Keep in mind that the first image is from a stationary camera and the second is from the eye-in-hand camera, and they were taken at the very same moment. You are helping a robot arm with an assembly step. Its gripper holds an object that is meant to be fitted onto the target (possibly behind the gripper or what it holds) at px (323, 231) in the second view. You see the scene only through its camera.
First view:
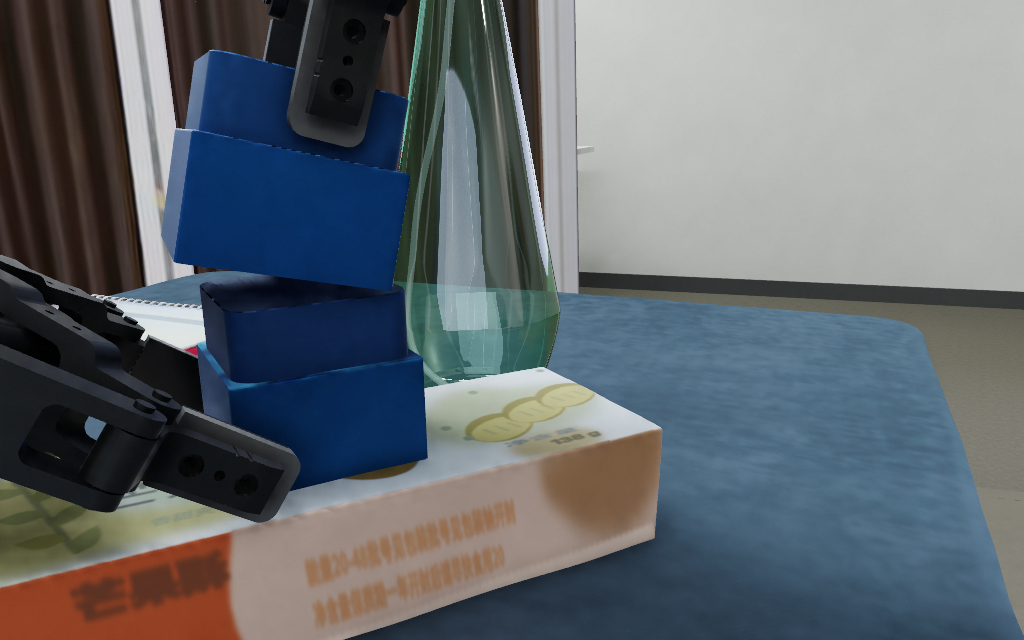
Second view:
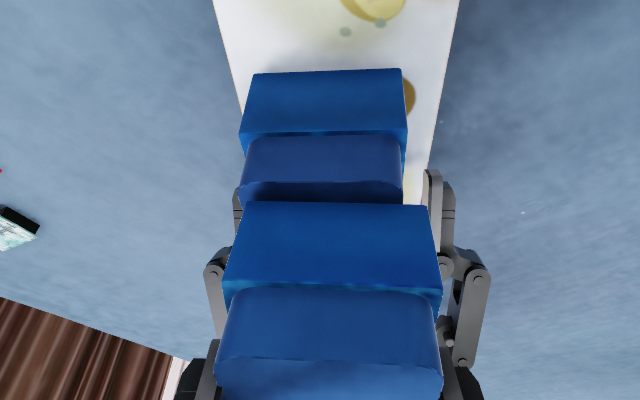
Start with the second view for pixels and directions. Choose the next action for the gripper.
Tilt the object's tail end 13° away from the camera, pivoting on its leading end. Roll it 3° counterclockwise, as seen from its tail end. Move the object 5 mm left and 9 mm towards the camera. Then slide it straight on.
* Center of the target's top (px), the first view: (299, 286)
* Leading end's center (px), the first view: (271, 262)
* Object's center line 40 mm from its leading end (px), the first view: (290, 141)
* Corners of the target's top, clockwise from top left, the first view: (194, 281), (354, 265), (413, 290), (227, 314)
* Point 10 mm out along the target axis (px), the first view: (297, 257)
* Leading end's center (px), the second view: (335, 266)
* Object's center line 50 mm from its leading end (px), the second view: (329, 387)
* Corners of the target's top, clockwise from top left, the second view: (231, 182), (405, 180), (397, 270), (263, 269)
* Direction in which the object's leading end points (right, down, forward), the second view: [0.06, -0.61, 0.79]
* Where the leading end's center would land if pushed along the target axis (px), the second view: (336, 245)
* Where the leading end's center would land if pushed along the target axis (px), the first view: (274, 291)
